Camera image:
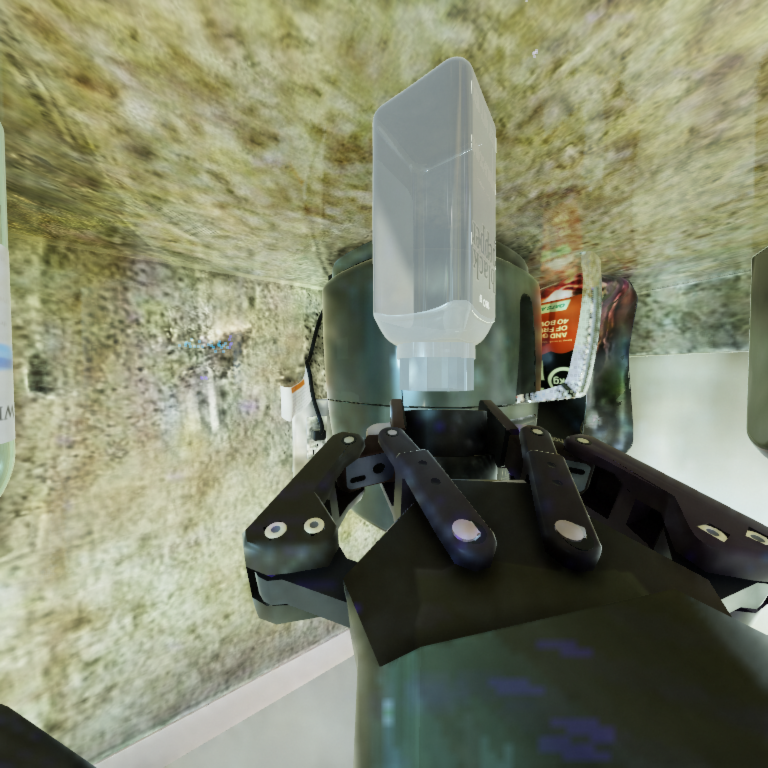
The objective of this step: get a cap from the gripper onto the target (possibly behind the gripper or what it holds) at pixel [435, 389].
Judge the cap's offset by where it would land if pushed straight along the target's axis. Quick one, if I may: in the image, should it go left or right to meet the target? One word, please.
left
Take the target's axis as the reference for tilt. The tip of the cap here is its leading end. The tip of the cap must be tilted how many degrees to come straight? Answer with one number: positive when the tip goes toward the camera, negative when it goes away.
+10°
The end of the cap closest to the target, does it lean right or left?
It leans left.
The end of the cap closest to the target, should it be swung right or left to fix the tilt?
It should be swung right.
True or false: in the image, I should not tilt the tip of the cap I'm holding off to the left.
True
